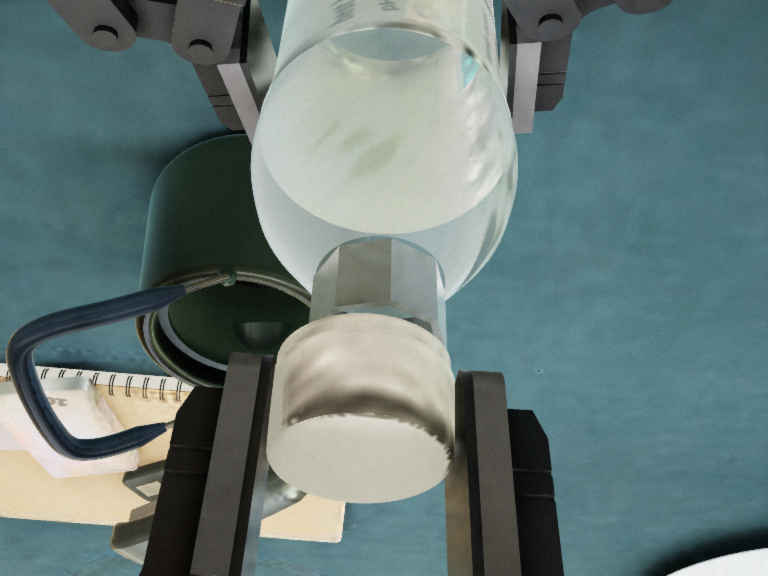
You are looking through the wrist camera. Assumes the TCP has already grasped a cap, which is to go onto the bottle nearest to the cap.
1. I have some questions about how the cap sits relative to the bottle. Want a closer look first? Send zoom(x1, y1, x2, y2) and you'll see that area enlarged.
zoom(230, 190, 570, 530)
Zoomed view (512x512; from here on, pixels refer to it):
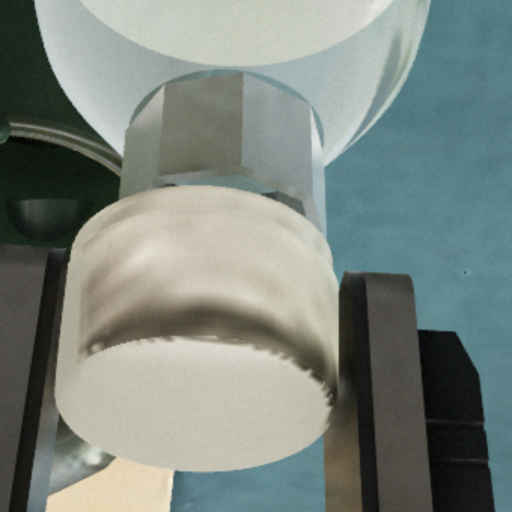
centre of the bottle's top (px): [222, 235]
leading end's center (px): [201, 264]
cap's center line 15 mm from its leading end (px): [197, 379]
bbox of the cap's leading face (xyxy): [71, 183, 332, 333]
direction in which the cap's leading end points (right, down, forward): [0.02, -0.77, 0.64]

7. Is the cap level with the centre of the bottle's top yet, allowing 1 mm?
no
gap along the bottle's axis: 8 mm
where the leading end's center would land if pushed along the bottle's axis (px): [204, 213]

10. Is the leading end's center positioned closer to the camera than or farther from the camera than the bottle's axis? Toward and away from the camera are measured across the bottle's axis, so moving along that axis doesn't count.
closer

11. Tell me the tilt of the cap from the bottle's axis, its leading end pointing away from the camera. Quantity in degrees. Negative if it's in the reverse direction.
-3

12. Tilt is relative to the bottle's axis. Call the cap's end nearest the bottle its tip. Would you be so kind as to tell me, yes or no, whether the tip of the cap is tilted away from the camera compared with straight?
No

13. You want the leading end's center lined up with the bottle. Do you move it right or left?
right

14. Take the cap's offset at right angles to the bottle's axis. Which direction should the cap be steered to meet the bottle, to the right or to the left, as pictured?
It should be steered to the right.

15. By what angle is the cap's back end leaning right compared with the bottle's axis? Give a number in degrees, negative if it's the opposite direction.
0
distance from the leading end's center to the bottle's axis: 5 mm
